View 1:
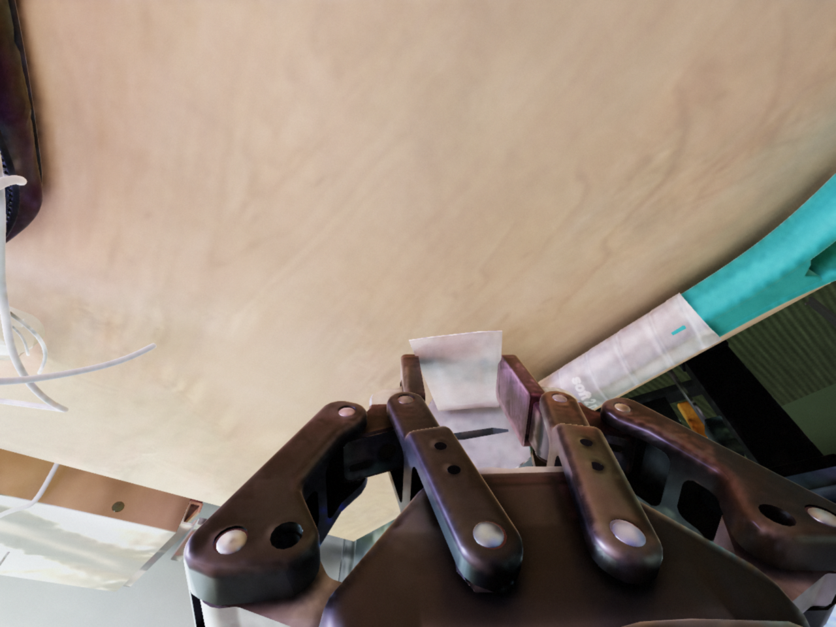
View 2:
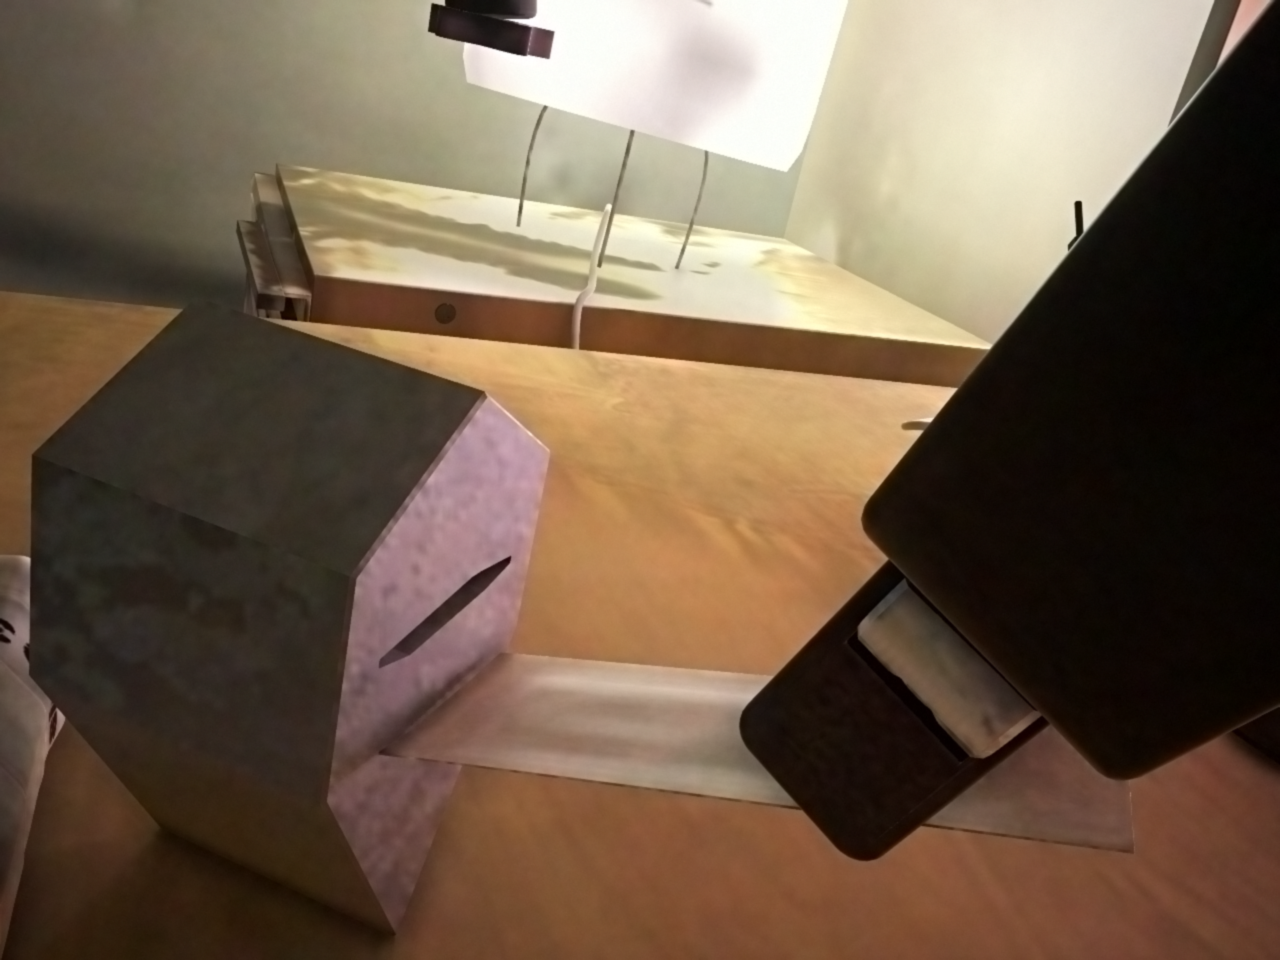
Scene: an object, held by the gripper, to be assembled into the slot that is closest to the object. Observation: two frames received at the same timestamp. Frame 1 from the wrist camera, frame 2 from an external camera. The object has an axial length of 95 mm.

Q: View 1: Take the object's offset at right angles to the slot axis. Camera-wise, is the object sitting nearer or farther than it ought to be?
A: farther
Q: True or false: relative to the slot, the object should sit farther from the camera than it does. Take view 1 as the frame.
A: False
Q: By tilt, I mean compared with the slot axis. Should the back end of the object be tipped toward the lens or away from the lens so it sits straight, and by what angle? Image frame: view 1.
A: Away from the lens, 18°
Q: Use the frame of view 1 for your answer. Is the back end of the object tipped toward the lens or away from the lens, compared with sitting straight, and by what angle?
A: Toward the lens, 18°
